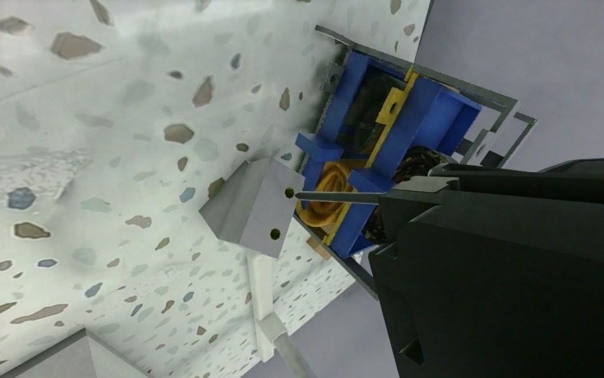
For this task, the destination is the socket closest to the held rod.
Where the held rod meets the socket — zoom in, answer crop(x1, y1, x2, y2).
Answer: crop(240, 150, 340, 250)
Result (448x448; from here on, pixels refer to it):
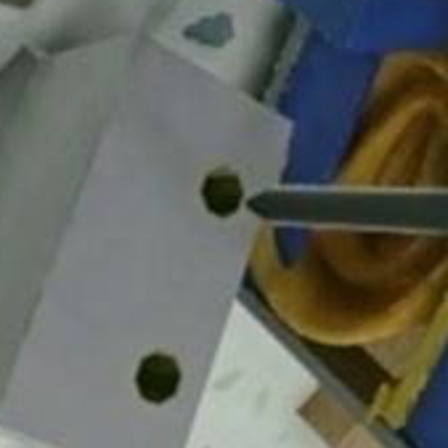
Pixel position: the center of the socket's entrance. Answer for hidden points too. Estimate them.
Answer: [222, 192]
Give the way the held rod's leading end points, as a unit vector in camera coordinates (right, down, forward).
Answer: [-0.62, 0.00, 0.79]
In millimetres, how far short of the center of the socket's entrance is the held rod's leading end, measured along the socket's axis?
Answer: 12.6 mm
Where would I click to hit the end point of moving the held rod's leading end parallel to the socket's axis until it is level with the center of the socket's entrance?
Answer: [208, 206]
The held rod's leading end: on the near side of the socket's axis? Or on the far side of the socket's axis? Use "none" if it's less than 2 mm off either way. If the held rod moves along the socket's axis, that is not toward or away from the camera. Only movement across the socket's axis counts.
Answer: Near side
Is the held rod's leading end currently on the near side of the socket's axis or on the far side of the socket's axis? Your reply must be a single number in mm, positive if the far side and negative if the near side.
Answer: -3.3
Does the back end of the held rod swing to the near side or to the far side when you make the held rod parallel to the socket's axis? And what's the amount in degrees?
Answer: Near side, 1°
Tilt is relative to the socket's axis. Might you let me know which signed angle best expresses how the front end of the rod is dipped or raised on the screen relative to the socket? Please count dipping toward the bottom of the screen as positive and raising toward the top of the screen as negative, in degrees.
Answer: -3°
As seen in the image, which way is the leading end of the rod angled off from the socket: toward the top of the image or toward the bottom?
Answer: top
